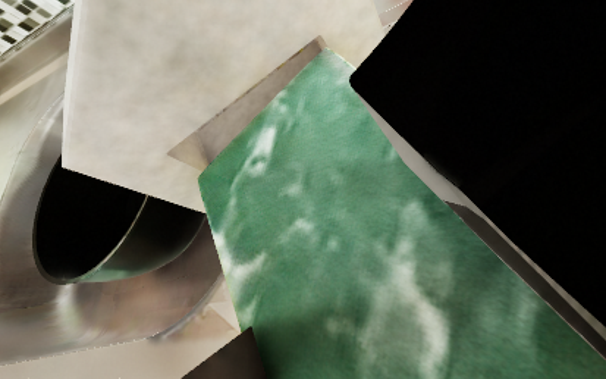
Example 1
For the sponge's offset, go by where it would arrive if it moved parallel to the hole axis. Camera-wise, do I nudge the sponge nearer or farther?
nearer
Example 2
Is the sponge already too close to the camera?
No
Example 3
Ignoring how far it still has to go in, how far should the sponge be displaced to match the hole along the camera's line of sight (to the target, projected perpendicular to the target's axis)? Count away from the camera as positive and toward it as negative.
-5.8 mm
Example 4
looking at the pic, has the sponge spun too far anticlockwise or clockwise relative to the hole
anticlockwise
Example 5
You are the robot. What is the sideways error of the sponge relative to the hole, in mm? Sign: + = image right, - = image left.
+3.8 mm
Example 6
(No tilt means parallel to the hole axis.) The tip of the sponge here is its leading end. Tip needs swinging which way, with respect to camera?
Toward the camera.
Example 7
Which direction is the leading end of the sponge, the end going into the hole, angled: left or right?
left
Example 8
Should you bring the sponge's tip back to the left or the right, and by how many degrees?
The right, 3°
